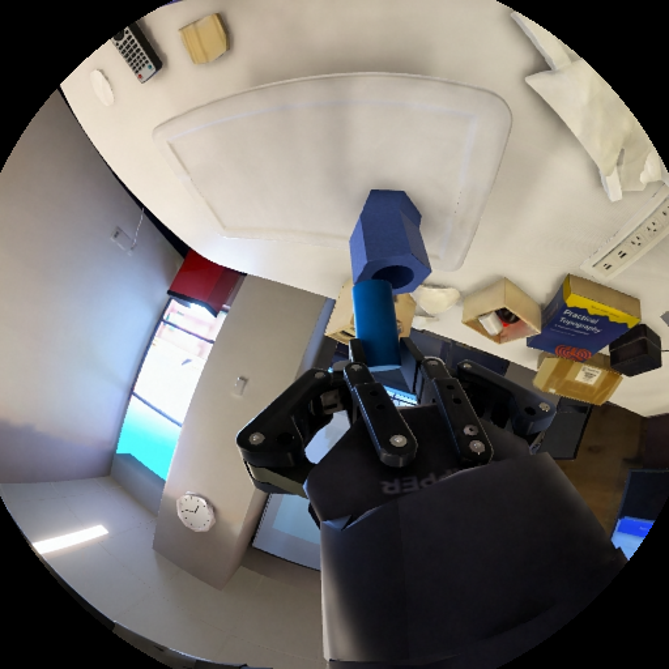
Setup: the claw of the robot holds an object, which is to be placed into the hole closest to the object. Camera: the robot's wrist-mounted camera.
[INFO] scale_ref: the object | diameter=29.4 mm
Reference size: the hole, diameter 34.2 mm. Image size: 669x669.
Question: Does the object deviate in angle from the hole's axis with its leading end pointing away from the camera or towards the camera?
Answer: Towards
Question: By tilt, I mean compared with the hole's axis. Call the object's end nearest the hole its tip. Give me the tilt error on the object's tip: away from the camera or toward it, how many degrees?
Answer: Toward the camera, 6°
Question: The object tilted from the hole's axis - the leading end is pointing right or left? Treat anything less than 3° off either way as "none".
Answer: none
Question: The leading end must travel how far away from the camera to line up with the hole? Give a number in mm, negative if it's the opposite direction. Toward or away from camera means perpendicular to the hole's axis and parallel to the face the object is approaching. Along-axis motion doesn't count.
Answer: +8.9
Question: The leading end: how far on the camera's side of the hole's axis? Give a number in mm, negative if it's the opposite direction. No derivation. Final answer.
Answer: +8.9
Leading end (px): [371, 288]
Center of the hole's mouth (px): [392, 278]
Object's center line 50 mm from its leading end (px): [378, 355]
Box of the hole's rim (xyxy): [371, 265, 414, 289]
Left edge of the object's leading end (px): [352, 290]
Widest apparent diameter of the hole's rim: 43 px
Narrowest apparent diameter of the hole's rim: 24 px
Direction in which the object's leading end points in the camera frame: [-0.05, -0.96, 0.26]
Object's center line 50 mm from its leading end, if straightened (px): [379, 353]
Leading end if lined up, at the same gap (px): [395, 290]
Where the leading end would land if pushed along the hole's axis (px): [370, 275]
